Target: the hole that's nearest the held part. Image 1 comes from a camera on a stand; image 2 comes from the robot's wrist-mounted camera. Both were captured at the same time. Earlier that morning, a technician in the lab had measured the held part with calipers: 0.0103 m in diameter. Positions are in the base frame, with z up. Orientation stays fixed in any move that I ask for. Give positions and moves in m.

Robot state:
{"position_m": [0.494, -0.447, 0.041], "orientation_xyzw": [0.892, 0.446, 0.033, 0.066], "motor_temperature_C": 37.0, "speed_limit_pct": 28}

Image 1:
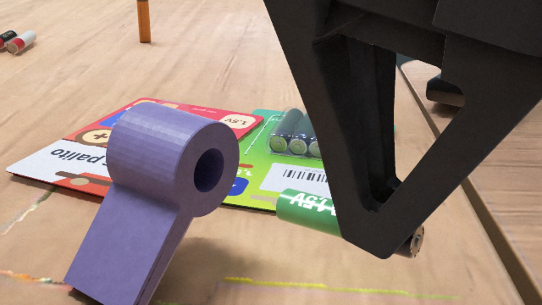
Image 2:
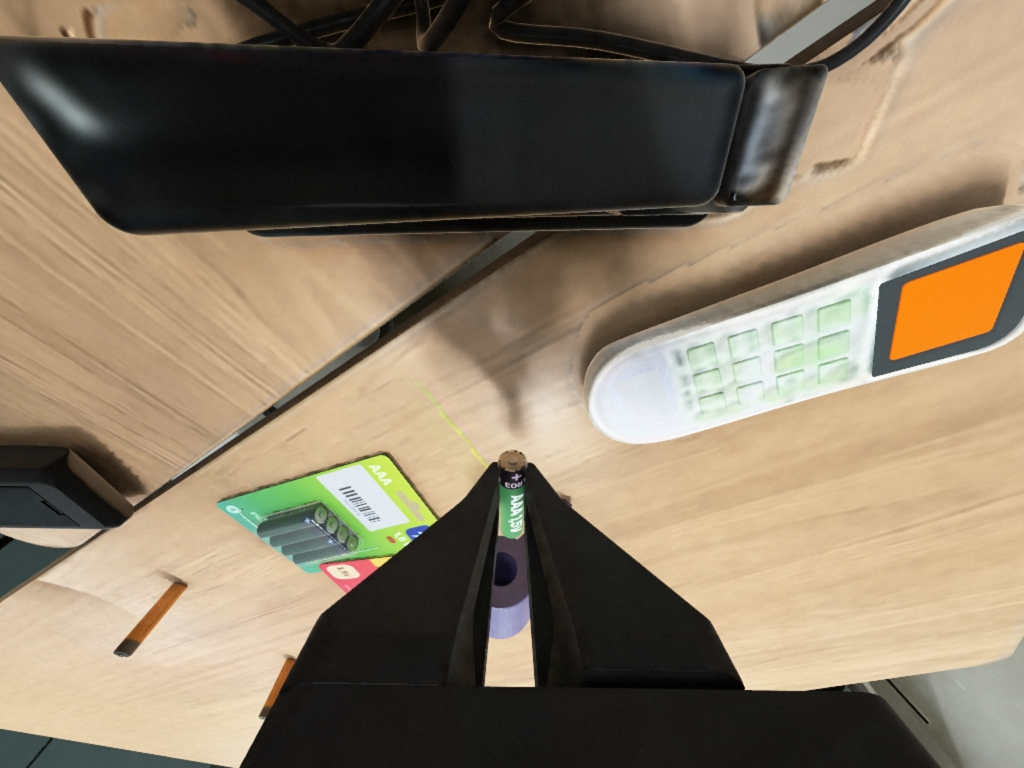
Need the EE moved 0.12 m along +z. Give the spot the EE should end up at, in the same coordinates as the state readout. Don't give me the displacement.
[0.494, -0.447, 0.161]
